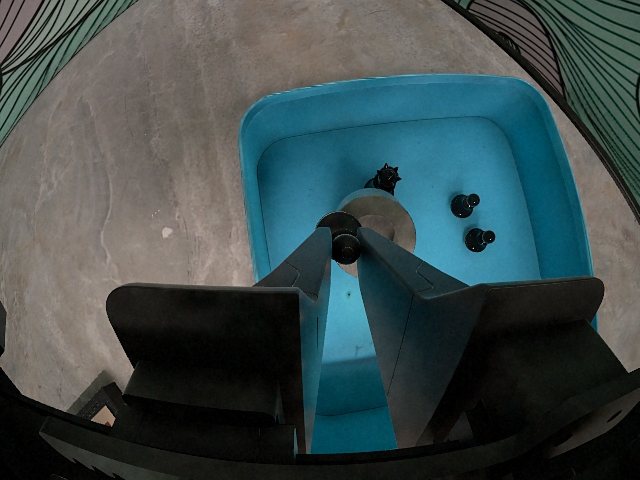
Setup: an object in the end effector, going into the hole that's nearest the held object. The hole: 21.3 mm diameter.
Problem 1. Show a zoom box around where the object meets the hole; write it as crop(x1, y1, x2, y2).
crop(260, 140, 470, 350)
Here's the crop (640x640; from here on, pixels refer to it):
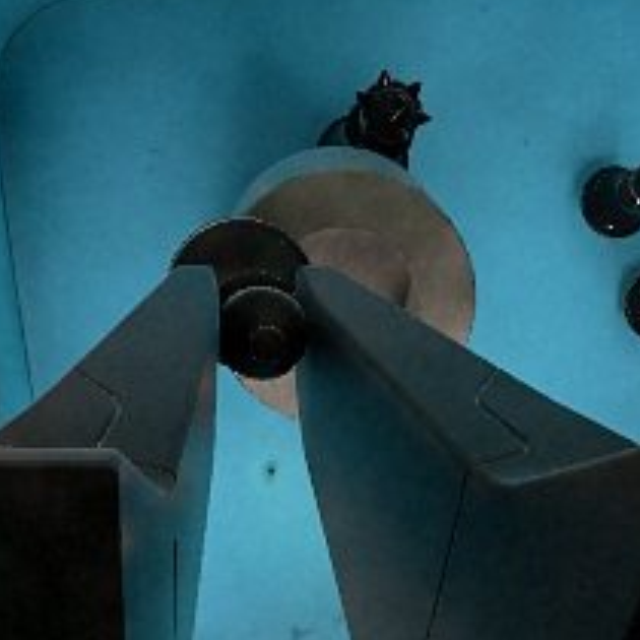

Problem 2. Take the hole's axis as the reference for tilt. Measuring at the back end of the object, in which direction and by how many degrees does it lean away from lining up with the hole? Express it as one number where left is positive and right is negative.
-9°

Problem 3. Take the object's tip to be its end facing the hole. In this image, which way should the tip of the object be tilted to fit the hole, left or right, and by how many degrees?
Right, 9 degrees

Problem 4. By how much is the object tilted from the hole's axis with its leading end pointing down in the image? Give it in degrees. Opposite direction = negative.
+4

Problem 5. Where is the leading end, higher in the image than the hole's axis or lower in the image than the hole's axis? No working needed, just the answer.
Higher

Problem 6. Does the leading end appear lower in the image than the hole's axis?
No

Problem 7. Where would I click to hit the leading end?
(238, 287)

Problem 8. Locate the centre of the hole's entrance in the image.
(343, 303)

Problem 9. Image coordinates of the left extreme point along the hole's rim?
(265, 301)

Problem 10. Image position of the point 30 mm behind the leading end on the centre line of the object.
(263, 337)

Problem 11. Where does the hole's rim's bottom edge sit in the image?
(339, 376)

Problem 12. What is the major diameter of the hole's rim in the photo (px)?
155 px

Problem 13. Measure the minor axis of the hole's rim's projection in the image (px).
148 px

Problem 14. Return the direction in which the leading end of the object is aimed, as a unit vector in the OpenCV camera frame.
[-0.03, -0.19, 0.98]

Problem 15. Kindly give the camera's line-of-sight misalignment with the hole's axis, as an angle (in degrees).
16°

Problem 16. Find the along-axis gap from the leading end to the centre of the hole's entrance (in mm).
2.3 mm

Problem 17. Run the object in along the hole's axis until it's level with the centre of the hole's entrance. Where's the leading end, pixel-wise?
(239, 283)

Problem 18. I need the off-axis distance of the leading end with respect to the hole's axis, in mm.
14.5 mm
